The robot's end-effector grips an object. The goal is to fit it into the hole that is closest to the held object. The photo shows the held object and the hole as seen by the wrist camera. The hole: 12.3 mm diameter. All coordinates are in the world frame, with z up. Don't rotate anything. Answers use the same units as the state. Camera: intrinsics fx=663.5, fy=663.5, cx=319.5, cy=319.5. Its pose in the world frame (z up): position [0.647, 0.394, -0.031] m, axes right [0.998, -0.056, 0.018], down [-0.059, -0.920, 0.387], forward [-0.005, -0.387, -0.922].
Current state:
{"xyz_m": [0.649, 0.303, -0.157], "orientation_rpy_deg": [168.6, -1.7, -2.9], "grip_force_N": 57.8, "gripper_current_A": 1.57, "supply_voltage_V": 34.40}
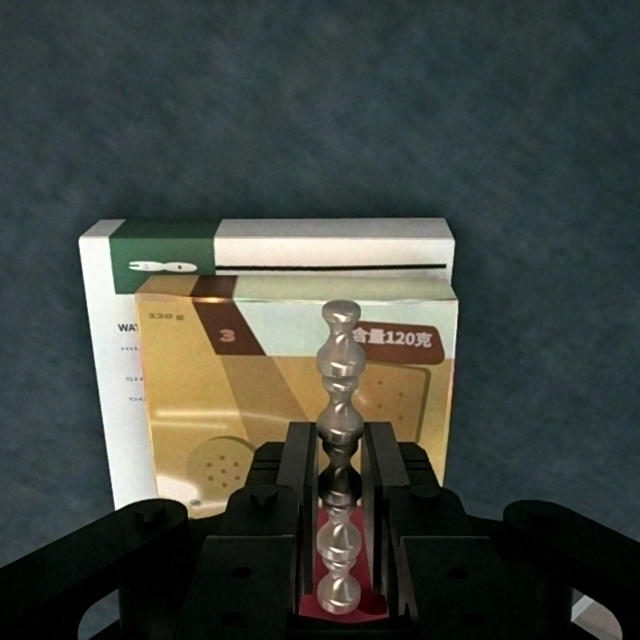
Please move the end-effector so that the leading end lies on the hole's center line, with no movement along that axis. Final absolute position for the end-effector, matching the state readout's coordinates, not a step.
[0.658, 0.302, -0.161]
